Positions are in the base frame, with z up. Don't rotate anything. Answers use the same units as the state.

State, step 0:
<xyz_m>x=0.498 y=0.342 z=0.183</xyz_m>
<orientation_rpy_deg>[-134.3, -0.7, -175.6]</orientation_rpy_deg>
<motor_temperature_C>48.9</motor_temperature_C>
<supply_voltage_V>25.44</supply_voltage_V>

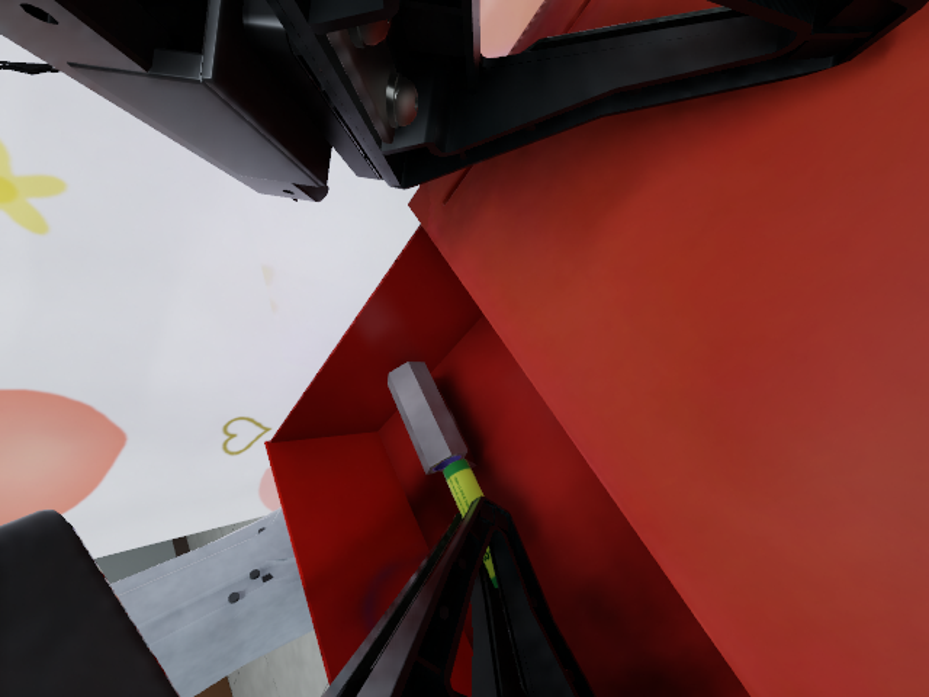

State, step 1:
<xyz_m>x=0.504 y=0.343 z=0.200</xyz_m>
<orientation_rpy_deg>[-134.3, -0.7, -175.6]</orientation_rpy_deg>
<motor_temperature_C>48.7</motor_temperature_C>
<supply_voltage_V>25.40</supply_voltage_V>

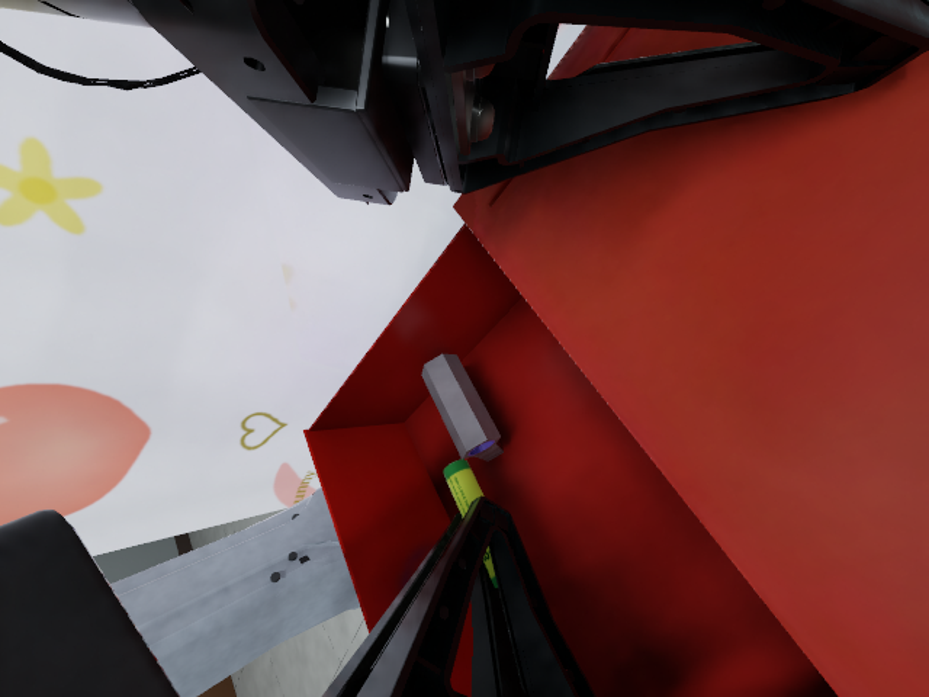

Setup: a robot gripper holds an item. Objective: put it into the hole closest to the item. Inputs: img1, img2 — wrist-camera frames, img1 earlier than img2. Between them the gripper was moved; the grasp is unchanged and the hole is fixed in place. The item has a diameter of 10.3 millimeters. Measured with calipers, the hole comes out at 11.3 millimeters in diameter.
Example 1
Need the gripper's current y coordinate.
0.343 m
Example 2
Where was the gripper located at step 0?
x=0.498 y=0.342 z=0.183
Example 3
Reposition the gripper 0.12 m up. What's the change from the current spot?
x=0.000 y=0.000 z=0.120
